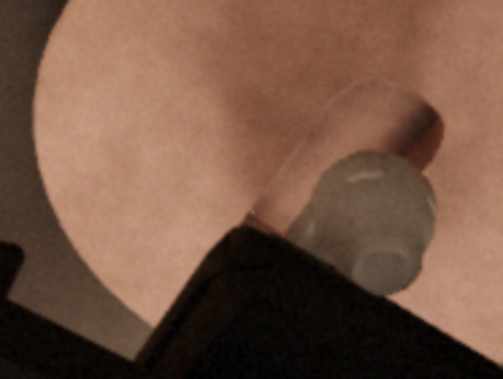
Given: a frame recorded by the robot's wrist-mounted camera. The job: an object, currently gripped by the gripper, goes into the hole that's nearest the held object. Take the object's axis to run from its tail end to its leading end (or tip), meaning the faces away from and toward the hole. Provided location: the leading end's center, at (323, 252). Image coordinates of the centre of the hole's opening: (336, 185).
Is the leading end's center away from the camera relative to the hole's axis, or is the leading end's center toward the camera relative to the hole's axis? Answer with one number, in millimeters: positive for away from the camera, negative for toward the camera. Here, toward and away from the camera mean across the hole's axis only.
0.1
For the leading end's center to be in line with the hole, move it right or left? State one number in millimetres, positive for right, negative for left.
0.2
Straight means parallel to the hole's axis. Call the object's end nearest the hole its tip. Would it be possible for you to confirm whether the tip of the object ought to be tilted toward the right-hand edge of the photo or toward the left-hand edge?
It ought to be tilted toward the right-hand edge.
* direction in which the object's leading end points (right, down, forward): [-0.11, -0.64, 0.76]
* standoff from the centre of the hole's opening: 19.2 mm
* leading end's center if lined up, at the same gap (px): (324, 252)
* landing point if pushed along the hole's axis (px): (334, 185)
